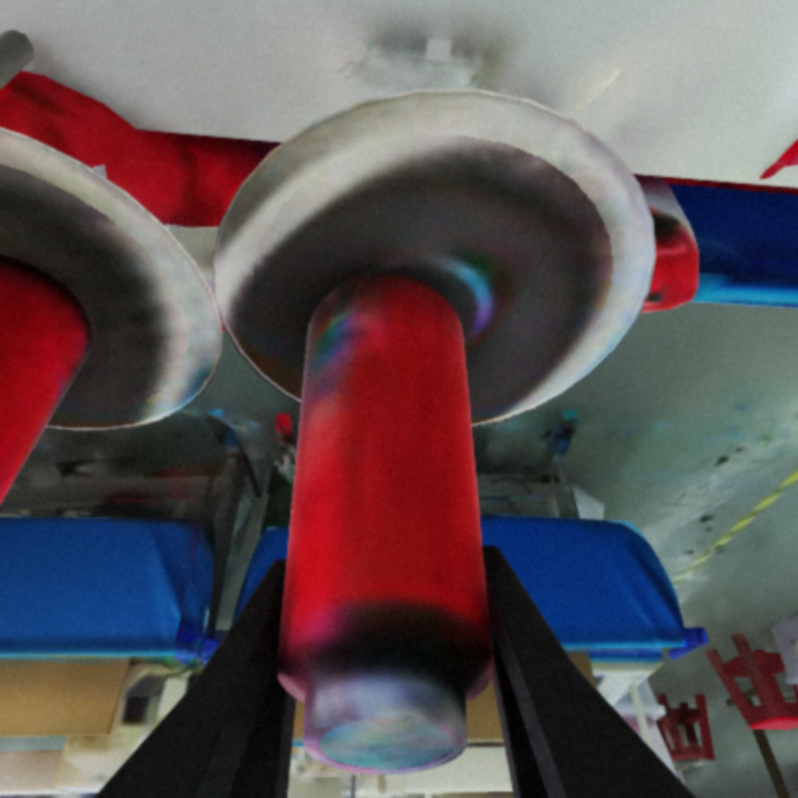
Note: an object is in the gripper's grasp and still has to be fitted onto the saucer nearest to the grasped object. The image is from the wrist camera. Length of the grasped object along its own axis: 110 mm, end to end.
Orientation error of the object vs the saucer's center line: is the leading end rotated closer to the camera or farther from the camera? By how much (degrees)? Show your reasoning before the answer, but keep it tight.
Leading end at (385, 335)
50 mm back along its center line: (385, 455)
If it were straight, that would be at (386, 476)
The difference has a component of 19.0 px closer to the camera
At about 2.23 px/mm, that's 19.0 / 2.23 = 8.5 mm
Its rear end leans asin(8.5 / 50) = 10° that way, so its leading end points farther from the camera
Final answer: Farther, 10 degrees
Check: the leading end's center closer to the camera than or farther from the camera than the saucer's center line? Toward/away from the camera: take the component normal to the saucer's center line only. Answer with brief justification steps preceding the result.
Leading end at (385, 335), saucer at (430, 305)
Gap along the axis ≈ 6.9 mm
Pushed straight on, it lands at (385, 319)
Its miss has a component of 12.0 px farther from the camera
Scale that way ≈ 2.35 px/mm
Offset = 12.0 / 2.35 = 5.1 mm
Final answer: Farther
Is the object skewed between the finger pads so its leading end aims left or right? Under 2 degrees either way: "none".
none
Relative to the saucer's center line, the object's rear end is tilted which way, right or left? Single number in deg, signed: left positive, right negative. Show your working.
Leading end at (385, 335)
50 mm back along its center line: (385, 455)
If it were straight, that would be at (386, 476)
The difference has a component of 0.7 px right
At about 4.09 px/mm, that's 0.7 / 4.09 = 0.2 mm
Its rear end leans asin(0.2 / 50) = 0° that way
Final answer: 0
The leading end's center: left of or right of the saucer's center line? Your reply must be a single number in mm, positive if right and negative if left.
-14.5
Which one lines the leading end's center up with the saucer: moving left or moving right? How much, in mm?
Right, 14.5 mm
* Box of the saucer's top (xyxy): [214, 86, 653, 430]
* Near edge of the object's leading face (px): (379, 270)
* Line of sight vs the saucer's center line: 42 degrees
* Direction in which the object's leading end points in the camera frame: [0.00, -0.60, 0.80]
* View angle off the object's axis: 35 degrees
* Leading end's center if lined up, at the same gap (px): (432, 320)
